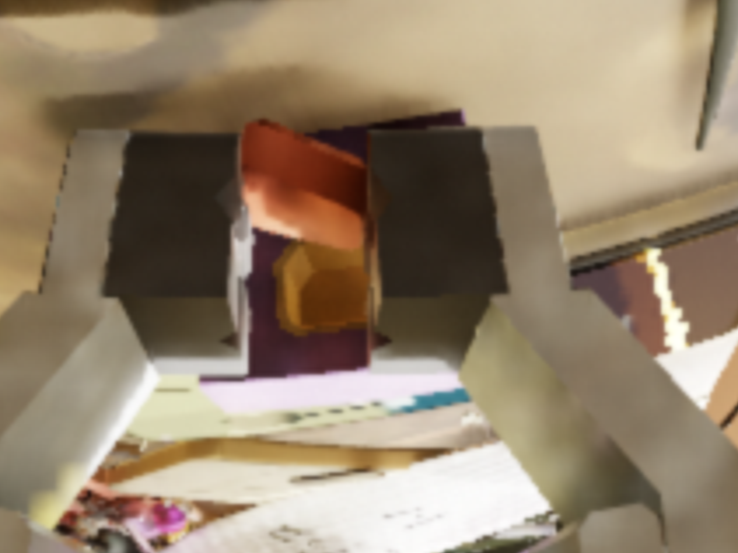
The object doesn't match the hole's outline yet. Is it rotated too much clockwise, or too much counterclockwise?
It's rotated too much clockwise.
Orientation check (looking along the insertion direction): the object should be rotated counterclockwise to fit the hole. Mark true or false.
True
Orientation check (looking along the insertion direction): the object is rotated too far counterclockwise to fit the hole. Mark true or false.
False
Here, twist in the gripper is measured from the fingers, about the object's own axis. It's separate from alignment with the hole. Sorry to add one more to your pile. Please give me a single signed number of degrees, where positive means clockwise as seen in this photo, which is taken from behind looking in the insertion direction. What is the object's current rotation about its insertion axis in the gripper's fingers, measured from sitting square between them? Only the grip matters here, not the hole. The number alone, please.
18
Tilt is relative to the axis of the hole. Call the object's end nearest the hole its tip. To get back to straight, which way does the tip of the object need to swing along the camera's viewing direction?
Toward the camera
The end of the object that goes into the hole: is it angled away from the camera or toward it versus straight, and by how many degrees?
Away from the camera, 5°
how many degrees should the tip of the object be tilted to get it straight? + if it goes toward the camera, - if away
+5°
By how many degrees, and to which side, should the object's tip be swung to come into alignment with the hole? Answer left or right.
5 degrees, right
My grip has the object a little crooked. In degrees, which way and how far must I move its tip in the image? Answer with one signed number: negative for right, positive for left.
-5°
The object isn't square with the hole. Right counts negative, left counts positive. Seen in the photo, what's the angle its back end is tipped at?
-5°
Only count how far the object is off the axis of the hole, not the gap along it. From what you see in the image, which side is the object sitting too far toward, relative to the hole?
The left
